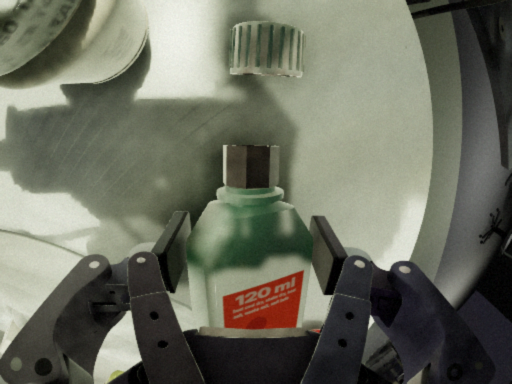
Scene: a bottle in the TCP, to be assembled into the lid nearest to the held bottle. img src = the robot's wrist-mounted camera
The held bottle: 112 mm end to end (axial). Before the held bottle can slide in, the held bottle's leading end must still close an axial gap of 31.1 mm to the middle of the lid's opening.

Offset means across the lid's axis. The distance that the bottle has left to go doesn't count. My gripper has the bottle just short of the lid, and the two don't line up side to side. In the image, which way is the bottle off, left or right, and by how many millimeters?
Left, 5 mm
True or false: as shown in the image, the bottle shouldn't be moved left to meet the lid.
True
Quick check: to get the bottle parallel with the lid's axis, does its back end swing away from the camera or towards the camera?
away
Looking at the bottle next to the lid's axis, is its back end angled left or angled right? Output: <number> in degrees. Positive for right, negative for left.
1
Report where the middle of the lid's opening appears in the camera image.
(266, 74)
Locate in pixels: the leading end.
(250, 145)
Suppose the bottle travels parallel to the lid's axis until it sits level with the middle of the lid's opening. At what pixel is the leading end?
(254, 73)
